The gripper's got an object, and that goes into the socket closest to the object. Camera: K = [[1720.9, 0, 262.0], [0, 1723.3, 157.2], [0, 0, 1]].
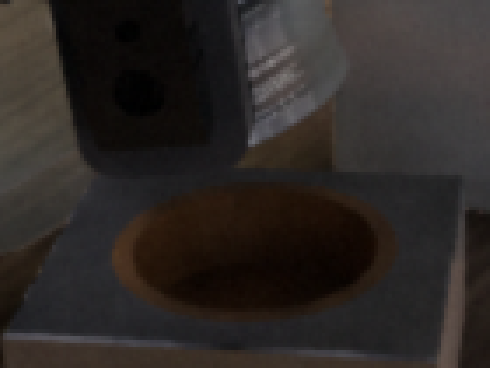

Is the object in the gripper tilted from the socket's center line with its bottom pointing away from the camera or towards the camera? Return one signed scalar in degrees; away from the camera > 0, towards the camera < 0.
-3

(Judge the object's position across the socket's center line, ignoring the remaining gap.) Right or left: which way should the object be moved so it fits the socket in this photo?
right

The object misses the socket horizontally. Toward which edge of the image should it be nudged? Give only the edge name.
right

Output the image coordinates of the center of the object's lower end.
(236, 106)

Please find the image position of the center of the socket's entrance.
(255, 246)

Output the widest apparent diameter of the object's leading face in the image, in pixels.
241

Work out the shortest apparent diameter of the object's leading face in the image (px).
82

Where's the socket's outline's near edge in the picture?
(258, 310)

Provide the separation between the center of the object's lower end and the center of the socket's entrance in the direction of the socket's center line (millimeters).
21.9

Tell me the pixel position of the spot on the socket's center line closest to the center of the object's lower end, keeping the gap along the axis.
(247, 108)

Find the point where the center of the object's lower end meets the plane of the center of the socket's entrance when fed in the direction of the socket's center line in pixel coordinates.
(244, 245)

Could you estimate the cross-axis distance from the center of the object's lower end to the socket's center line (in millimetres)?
1.7
